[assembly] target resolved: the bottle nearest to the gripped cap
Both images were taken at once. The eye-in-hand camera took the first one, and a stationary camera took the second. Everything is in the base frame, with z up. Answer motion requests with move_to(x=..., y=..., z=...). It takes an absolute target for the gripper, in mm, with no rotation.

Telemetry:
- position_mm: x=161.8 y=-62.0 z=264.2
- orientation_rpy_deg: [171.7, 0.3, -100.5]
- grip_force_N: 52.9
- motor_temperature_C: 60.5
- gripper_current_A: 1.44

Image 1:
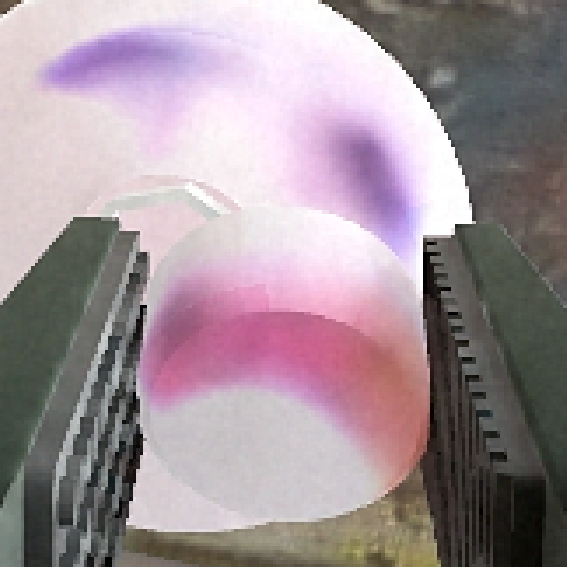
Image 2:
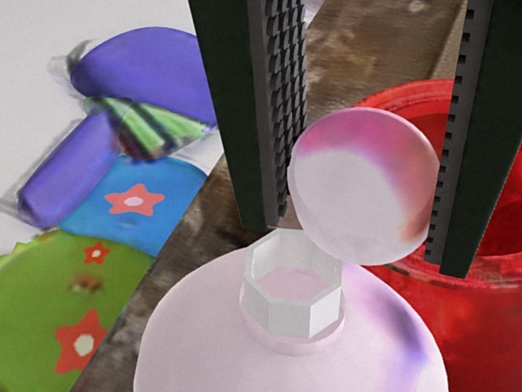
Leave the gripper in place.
move_to(x=161.8, y=-62.0, z=264.2)
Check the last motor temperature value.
60.5 C
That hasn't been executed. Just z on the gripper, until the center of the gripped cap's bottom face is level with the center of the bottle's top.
move_to(x=161.8, y=-62.0, z=237.5)
